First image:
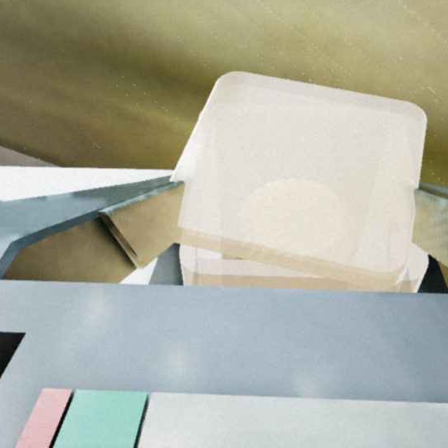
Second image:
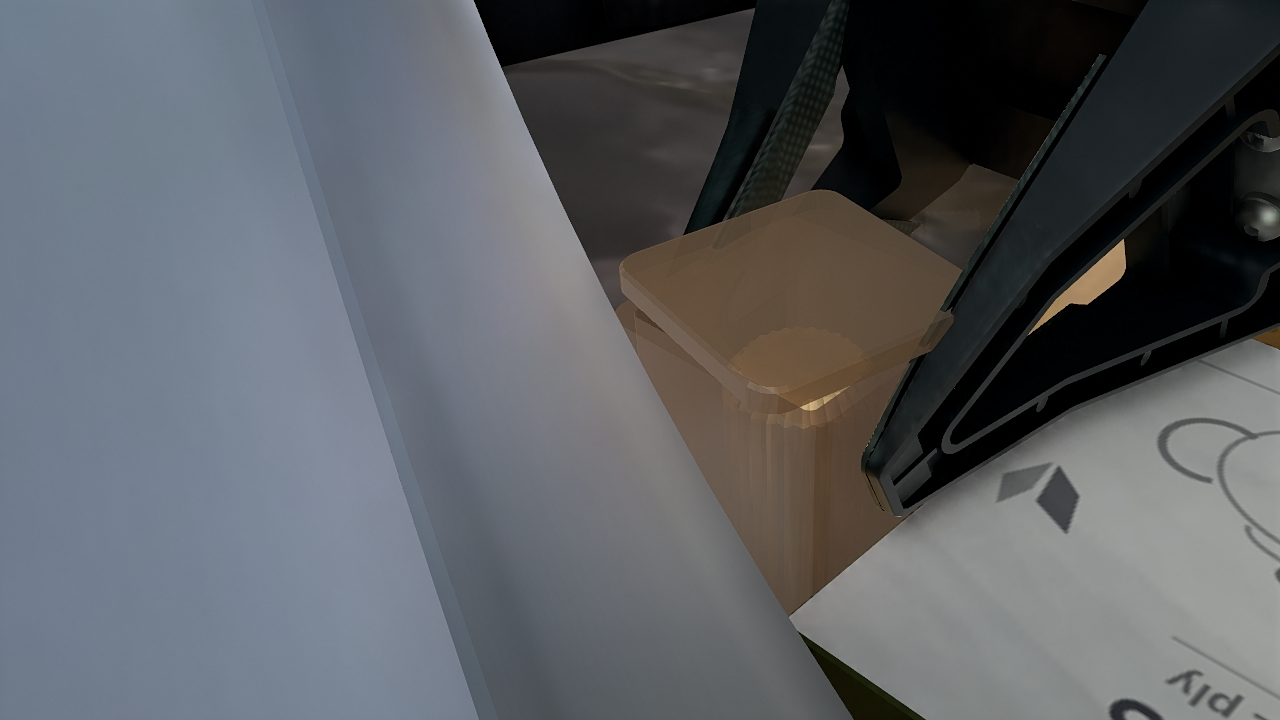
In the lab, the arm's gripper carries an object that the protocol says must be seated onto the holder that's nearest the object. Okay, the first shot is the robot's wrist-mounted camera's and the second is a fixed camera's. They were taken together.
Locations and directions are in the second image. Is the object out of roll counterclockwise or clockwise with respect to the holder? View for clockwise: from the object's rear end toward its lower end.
Clockwise
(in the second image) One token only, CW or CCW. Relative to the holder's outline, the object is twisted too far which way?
CW
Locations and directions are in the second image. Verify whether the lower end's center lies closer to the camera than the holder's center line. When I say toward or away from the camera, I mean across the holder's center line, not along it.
Yes
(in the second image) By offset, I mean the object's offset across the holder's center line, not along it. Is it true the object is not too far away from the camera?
Yes
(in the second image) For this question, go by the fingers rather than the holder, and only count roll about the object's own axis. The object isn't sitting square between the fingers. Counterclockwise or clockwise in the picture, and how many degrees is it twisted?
Clockwise, 13°
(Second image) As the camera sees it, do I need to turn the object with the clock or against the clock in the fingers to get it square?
against
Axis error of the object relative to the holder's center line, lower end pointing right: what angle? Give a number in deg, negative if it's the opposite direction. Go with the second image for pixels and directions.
0
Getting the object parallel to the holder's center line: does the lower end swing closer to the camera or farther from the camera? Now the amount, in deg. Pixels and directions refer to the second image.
0°
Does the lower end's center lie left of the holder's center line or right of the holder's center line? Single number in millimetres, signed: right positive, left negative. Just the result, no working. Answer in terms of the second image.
0.3
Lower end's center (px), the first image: (299, 172)
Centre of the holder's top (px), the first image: (302, 181)
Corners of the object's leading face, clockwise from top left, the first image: (222, 80), (424, 118), (402, 296), (151, 237)
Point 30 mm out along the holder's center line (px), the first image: (318, 39)
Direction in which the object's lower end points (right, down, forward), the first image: [-0.01, 0.64, 0.77]
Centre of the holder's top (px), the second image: (797, 307)
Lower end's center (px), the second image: (799, 299)
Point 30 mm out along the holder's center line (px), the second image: (796, 112)
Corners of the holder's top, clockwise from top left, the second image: (601, 314), (784, 209), (999, 300), (813, 435)
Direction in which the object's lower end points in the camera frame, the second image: [0.07, 0.80, 0.59]
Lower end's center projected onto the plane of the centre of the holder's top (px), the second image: (799, 310)
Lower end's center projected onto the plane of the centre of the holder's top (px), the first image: (298, 179)
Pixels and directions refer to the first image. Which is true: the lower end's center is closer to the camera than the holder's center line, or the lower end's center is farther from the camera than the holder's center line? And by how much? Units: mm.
Farther, 0.3 mm
